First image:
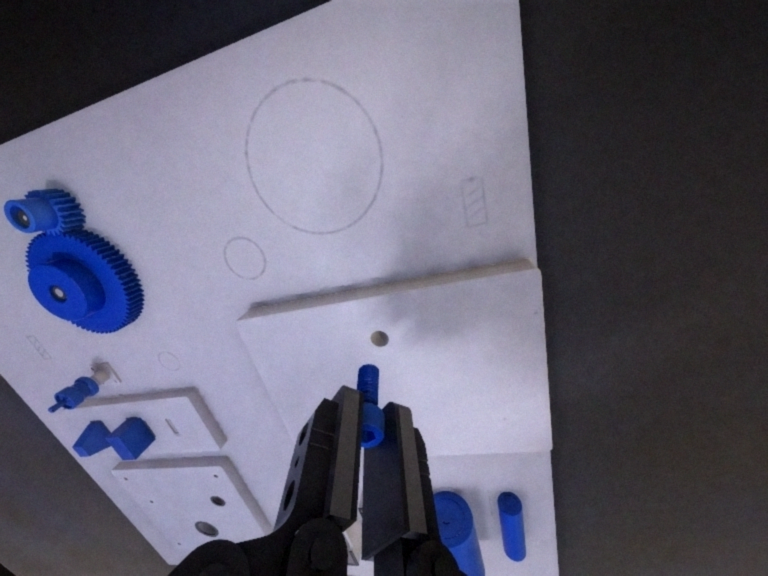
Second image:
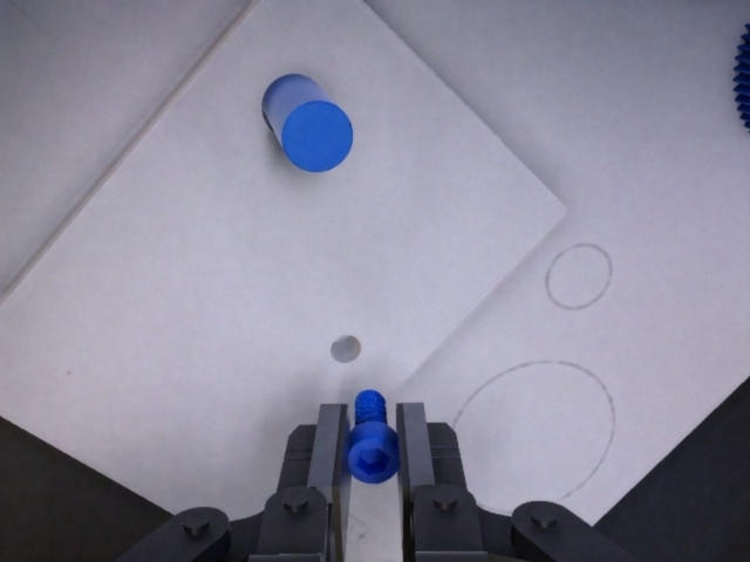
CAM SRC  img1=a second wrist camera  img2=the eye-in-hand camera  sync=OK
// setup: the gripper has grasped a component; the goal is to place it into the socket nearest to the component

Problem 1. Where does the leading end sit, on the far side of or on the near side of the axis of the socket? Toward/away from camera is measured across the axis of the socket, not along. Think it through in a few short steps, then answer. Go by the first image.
The first image: leading end at (368, 370), socket at (379, 339)
The second image: leading end at (370, 402), socket at (346, 349)
Let g be the gap along the axis, d the offset away from the first image's camera, and s the offset to the right in the first image
s ≈ -0.6 mm
In the first image it looks 13.2 mm out along the axis: 0.57 g + 0.82 d = 13.2
In the second image it looks 15.7 mm out along the axis: 0.49 g - 0.87 d - 0.03 s = 15.7
Solving: g = 27.1 mm, d = -2.8 mm
Final answer: near side

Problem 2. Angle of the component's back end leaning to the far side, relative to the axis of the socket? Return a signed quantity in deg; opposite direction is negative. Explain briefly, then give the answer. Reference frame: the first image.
Leading end at (368, 370)
20 mm back along its center line: (365, 414)
If it were straight, that would be at (357, 408)
The difference has a component of 4.0 px to the far side
At about 2.11 px/mm, that's 4.0 / 2.11 = 1.9 mm
Its back end leans asin(1.9 / 20) = 5° that way, so its leading end points to the near side
Final answer: +5

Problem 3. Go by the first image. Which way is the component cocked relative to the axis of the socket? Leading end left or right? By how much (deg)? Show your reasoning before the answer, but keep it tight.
Leading end at (368, 370)
20 mm back along its center line: (365, 414)
If it were straight, that would be at (357, 408)
The difference has a component of 9.4 px right
At about 2.9 px/mm, that's 9.4 / 2.9 = 3.2 mm
Its back end leans asin(3.2 / 20) = 9° that way, so its leading end points left
Final answer: left, 9°

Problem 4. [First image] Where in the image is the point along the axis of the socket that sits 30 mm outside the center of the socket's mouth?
(367, 380)

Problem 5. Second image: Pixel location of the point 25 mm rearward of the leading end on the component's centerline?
(373, 453)

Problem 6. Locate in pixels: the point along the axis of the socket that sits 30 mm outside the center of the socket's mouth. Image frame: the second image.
(367, 400)

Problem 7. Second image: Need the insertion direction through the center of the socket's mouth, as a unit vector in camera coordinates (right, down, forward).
[-0.22, -0.38, 0.90]

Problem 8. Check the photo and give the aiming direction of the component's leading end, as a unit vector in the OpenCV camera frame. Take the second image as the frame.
[-0.04, -0.35, 0.94]

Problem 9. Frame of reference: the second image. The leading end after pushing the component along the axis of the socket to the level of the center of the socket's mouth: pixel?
(350, 356)

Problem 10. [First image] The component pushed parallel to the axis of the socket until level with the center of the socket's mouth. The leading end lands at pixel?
(379, 334)
